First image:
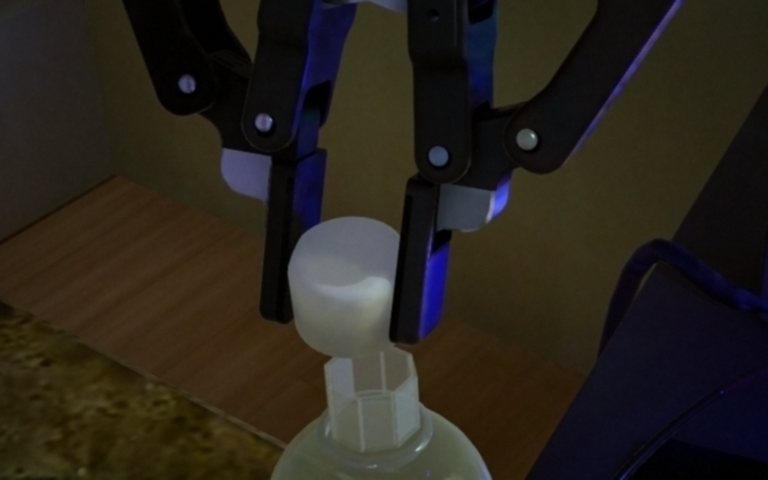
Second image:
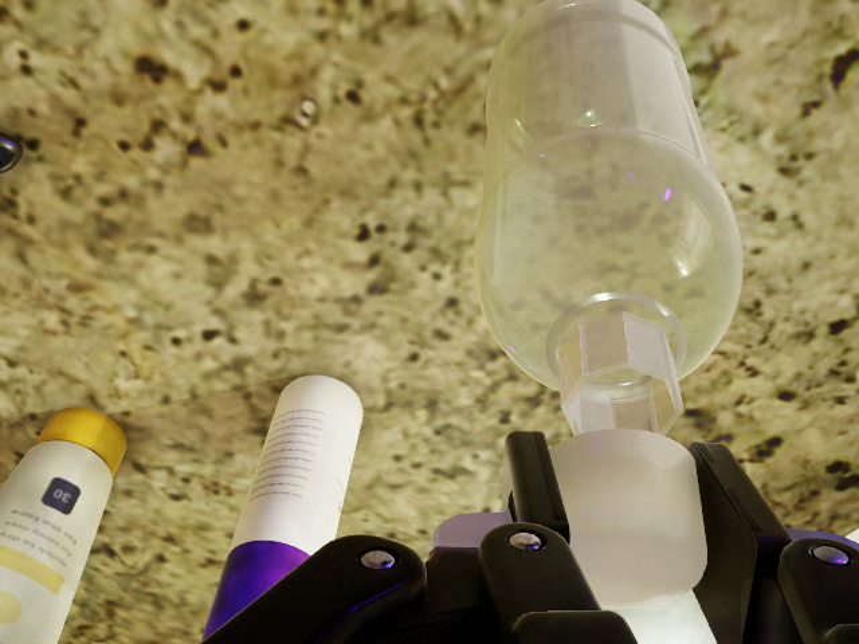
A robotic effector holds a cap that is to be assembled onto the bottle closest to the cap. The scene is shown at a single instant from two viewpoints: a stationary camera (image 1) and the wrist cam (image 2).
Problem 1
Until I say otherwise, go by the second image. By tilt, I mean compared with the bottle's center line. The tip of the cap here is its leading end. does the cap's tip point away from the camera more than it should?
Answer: no
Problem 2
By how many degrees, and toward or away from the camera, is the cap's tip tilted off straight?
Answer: 11.4 degrees, toward the camera.
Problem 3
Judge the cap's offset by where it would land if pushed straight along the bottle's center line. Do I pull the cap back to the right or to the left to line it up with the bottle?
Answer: right
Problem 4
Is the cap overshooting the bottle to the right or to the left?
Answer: left
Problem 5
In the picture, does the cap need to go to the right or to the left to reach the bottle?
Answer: It needs to go to the right.
